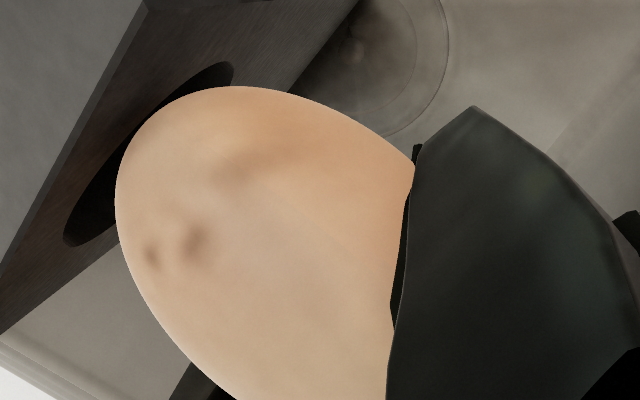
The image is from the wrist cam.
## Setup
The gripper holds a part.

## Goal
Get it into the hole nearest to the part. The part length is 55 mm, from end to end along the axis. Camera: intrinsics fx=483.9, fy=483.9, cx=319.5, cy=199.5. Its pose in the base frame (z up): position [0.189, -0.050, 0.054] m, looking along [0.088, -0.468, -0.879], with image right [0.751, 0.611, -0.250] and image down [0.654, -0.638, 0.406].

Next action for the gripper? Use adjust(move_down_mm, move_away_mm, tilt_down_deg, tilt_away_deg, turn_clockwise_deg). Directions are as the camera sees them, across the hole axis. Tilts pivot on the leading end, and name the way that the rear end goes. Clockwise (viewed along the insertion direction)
adjust(2.3, 20.1, 0, -8, 0)
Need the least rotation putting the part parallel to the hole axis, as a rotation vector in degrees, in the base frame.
[0, -7, 5]
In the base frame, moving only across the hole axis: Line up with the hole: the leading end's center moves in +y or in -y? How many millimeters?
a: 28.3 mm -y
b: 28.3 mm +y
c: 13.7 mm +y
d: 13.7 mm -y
d
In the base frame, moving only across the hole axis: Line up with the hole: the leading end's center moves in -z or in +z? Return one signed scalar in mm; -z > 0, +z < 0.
+14.9
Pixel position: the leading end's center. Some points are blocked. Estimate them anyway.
(144, 124)
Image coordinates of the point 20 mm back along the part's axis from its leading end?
(273, 234)
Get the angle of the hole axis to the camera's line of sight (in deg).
78
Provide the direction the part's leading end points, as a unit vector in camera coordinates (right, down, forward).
[-0.72, -0.65, -0.23]
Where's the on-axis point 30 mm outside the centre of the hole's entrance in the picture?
(300, 280)
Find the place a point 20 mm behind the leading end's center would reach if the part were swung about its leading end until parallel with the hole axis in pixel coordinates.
(276, 236)
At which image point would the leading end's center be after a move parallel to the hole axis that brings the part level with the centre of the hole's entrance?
(137, 118)
